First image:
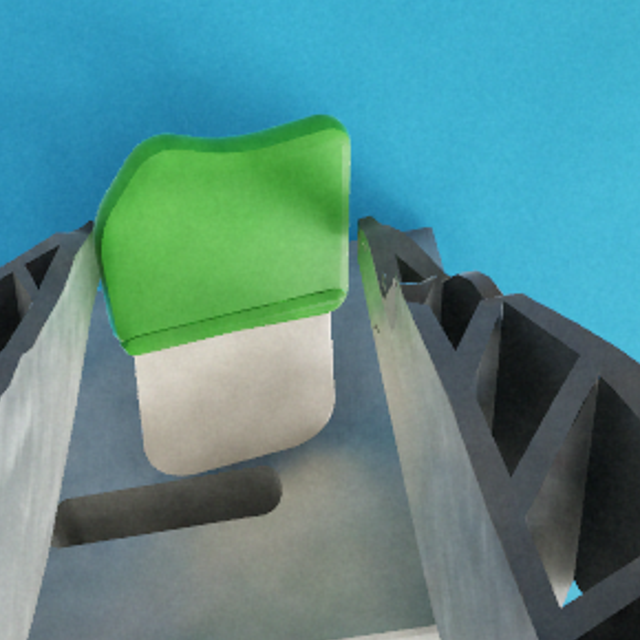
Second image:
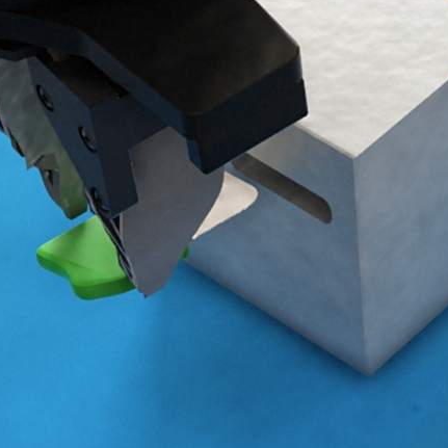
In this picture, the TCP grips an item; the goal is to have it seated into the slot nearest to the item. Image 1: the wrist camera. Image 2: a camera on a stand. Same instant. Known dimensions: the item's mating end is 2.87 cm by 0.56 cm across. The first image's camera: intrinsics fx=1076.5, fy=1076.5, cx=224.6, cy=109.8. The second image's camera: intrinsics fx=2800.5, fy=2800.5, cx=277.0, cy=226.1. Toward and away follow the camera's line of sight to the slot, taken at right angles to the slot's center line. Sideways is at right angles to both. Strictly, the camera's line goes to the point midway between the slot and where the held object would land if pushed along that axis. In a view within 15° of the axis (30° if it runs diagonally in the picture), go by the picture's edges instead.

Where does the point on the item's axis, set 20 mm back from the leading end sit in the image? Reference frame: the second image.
x=165, y=220
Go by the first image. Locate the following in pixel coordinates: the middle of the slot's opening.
x=162, y=506
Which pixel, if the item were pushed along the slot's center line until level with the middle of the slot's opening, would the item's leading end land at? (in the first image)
x=248, y=472
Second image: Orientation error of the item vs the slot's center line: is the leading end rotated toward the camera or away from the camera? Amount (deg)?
5.8° toward
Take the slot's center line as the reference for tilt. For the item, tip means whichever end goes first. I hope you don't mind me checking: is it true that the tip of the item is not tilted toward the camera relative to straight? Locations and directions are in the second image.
No
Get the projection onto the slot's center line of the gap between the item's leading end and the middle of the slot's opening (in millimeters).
2
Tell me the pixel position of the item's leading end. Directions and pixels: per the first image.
x=244, y=459
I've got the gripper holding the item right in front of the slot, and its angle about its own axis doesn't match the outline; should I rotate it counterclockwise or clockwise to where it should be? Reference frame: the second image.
Rotate it 16.9° clockwise.
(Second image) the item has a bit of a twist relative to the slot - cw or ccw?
ccw
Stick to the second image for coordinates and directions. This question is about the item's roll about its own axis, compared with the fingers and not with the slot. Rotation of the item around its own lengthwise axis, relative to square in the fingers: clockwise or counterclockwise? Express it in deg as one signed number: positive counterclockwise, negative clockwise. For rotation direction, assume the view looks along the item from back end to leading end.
16.5
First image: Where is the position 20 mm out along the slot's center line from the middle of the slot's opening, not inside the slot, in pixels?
x=118, y=390
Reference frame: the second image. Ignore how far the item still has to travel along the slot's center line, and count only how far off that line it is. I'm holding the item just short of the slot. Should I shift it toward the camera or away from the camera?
I should shift it toward the camera.
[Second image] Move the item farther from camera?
No
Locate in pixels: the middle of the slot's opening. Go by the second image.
x=279, y=184
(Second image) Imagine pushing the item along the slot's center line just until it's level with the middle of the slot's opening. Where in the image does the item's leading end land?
x=243, y=172
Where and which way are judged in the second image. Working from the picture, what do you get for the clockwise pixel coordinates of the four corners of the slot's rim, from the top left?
x=227, y=141, x=330, y=202, x=332, y=227, x=230, y=166
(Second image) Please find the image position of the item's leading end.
x=236, y=178
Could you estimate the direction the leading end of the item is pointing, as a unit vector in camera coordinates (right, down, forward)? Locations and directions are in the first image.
[0.07, 0.88, 0.47]
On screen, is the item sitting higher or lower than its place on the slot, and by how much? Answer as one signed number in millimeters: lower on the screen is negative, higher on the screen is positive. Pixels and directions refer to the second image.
+7 mm
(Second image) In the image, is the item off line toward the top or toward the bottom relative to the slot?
Toward the top
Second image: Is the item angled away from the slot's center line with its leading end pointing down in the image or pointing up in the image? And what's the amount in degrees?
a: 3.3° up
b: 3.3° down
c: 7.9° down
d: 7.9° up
c
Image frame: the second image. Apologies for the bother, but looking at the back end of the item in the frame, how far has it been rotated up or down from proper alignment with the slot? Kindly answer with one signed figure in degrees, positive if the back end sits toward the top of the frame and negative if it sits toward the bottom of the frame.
+7.9°
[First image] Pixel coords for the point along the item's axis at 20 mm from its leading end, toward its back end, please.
x=234, y=337
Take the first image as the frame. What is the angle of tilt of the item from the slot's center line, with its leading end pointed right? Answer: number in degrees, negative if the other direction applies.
-9.4
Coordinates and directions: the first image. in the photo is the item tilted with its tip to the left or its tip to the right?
left
